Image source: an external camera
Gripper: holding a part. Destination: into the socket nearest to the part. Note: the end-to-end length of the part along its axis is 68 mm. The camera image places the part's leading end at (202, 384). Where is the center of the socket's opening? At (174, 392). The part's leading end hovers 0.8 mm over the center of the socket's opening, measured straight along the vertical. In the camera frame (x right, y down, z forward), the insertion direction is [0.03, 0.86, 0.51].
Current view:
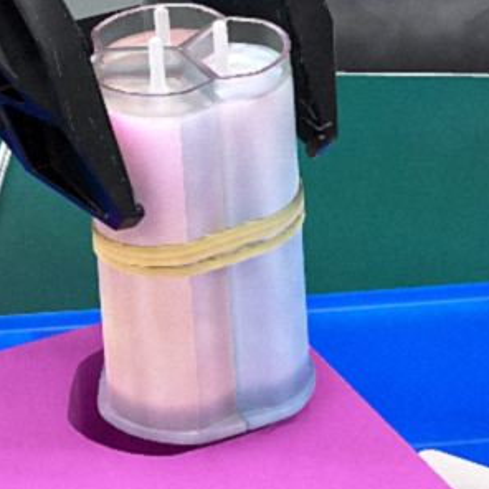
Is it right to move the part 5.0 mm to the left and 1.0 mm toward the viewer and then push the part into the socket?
Yes. It's already straight, so go ahead.
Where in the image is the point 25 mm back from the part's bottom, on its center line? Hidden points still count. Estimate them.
(194, 257)
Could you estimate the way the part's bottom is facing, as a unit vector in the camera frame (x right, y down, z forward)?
[0.05, 0.86, 0.50]
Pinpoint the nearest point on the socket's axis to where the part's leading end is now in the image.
(173, 388)
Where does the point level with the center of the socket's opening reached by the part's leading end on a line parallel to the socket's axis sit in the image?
(202, 388)
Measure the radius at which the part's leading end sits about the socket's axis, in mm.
5.1
